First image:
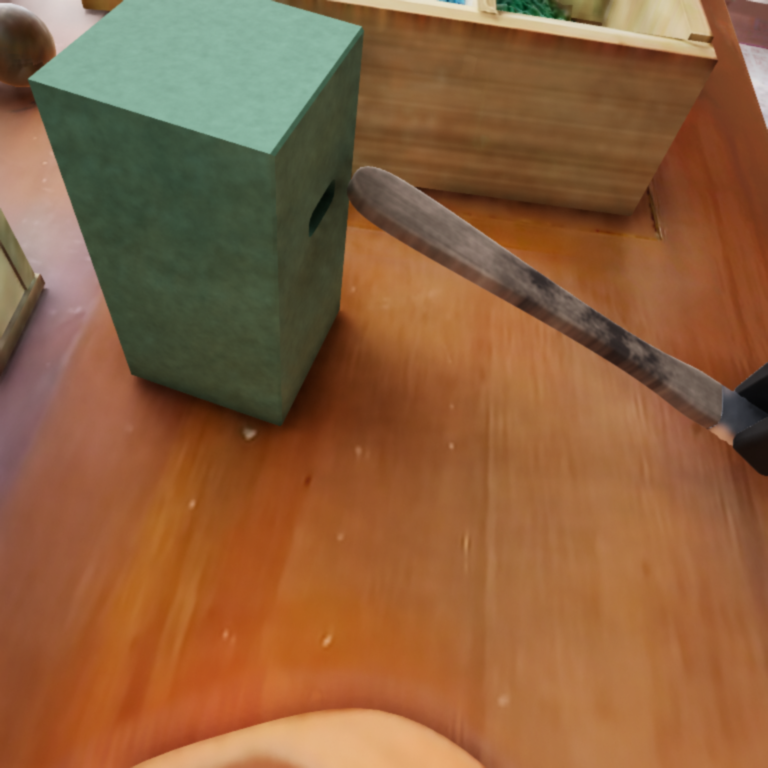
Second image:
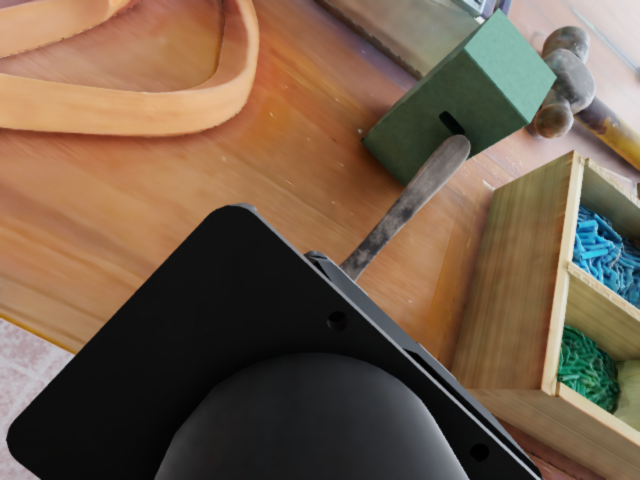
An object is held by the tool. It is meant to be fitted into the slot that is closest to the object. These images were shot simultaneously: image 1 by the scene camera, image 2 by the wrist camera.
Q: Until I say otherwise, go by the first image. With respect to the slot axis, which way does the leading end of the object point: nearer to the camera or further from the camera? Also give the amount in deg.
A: Nearer, 14 degrees
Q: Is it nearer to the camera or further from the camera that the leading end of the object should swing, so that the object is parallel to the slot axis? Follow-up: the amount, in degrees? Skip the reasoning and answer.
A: Further, 14 degrees
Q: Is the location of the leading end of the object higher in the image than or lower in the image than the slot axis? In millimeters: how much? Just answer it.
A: Higher, 7.6 mm
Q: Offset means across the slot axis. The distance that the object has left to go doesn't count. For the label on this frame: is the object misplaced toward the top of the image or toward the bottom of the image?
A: Top
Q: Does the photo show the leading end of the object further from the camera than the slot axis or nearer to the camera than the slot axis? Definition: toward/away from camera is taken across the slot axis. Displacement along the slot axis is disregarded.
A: Further
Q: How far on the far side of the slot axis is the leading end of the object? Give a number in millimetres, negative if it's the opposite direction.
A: 5.2
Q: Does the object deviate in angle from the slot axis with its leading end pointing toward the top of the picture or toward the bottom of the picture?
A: Up
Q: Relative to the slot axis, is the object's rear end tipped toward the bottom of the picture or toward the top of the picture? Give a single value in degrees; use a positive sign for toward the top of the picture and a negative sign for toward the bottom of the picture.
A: -14
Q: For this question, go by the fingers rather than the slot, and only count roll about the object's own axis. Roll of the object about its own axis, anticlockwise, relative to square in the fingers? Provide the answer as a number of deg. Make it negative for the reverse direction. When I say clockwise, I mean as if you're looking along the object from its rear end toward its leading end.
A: 0
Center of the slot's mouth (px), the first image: x=322, y=207
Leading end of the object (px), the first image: x=351, y=178
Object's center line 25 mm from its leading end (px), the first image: x=448, y=239
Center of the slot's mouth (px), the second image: x=451, y=124
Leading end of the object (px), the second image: x=464, y=139
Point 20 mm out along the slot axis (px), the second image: x=434, y=147
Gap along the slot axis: 3.2 mm
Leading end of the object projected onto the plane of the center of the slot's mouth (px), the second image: x=467, y=135
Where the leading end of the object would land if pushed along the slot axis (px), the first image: x=337, y=174
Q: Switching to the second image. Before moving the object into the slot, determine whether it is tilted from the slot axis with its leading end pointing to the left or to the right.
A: Right
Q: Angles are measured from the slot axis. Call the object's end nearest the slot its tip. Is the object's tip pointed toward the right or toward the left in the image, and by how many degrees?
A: Toward the right, 5°
